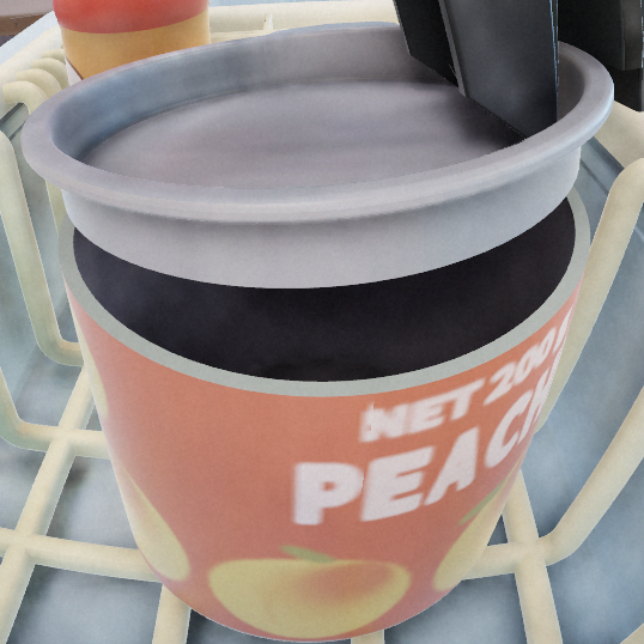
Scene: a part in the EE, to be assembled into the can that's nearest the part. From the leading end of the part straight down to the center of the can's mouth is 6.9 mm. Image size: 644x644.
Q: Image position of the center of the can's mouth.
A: [324, 203]
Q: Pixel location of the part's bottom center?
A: [319, 152]
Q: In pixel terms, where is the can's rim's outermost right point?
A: [563, 189]
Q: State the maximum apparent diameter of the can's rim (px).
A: 501
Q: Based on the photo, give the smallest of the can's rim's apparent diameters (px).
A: 274
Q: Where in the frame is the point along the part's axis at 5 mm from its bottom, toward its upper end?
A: [316, 111]
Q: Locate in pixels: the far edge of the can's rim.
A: [322, 108]
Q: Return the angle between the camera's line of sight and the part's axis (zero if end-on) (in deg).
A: 69.6
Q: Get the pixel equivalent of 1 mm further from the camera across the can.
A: 4.2
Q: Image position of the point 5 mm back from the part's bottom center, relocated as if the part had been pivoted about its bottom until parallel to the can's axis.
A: [318, 112]
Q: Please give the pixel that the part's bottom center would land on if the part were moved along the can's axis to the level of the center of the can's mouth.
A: [320, 203]
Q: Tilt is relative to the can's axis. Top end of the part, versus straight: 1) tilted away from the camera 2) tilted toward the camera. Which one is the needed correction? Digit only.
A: 2
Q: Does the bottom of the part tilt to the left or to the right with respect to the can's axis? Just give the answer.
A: right
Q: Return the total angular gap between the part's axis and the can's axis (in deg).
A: 6.2
